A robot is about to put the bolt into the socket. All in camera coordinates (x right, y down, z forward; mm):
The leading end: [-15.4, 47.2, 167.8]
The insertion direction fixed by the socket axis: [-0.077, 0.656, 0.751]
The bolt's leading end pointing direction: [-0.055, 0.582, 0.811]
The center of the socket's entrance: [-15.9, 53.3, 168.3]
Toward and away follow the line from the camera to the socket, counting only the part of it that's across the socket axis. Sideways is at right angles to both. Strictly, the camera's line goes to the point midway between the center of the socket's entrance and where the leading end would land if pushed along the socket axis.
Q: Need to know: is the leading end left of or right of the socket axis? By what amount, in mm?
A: 0 mm
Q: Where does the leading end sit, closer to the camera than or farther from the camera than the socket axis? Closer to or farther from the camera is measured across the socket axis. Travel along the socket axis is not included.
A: farther
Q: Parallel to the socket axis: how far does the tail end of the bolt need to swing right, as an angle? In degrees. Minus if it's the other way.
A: 1
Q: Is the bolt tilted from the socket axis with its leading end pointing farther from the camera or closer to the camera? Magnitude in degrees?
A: farther, 5°
